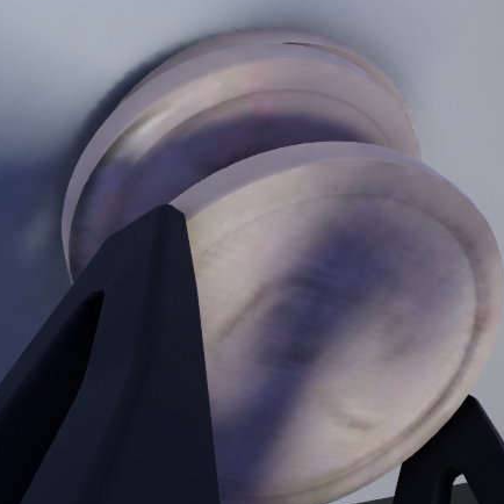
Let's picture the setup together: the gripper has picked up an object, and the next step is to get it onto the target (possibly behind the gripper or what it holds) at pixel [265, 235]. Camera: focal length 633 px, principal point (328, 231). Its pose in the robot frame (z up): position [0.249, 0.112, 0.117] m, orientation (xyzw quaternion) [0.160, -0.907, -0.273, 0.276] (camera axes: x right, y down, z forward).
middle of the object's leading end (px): (303, 336)
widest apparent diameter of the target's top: 377 px
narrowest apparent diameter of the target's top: 281 px
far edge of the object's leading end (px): (368, 446)
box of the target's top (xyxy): [68, 60, 424, 365]
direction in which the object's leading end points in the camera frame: [-0.38, -0.46, 0.80]
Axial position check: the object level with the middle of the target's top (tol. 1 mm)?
no
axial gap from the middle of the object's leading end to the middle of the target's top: 25 mm
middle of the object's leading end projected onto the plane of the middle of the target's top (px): (258, 254)
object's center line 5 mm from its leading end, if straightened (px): (314, 355)
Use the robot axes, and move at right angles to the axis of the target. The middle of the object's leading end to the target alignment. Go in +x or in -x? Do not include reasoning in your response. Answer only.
+x
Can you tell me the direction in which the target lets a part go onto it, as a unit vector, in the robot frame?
[0.00, 0.00, -1.00]
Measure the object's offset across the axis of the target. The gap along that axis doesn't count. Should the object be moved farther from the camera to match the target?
No
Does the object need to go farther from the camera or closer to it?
Closer to the camera, by 4 mm.
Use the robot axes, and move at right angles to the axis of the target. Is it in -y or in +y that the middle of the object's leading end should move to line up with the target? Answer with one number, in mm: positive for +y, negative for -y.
-5
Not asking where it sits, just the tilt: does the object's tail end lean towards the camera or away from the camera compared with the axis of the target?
towards
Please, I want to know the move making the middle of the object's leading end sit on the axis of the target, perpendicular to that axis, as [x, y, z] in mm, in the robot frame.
[0.6, -5.0, 0.0]
